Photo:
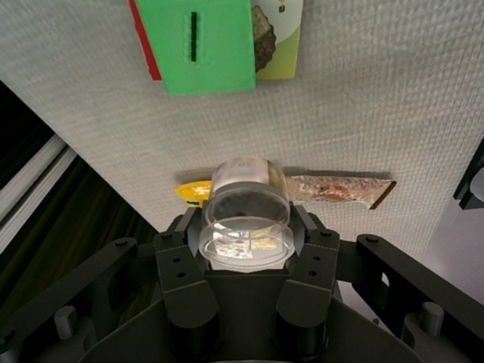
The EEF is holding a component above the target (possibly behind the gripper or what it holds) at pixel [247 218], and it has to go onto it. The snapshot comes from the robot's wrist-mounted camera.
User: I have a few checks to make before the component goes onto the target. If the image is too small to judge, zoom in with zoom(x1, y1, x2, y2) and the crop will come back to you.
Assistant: zoom(160, 120, 330, 290)
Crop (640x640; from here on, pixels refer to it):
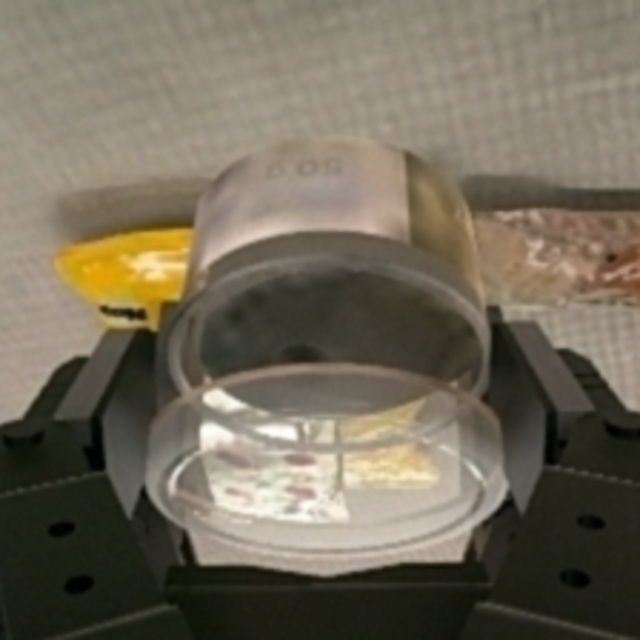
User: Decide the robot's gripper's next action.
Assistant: Swing the component's rear end 5° to the near side, pivoting on its leading end. Shift the component 1 mm right and 6 mm to the near side. Then push it straight on.
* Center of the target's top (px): (330, 371)
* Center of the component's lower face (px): (326, 454)
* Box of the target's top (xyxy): [167, 261, 496, 457]
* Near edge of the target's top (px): (331, 260)
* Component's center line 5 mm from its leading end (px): (326, 481)
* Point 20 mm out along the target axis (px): (330, 471)
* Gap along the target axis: 13 mm
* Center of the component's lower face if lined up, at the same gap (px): (330, 435)
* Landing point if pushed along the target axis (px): (326, 392)
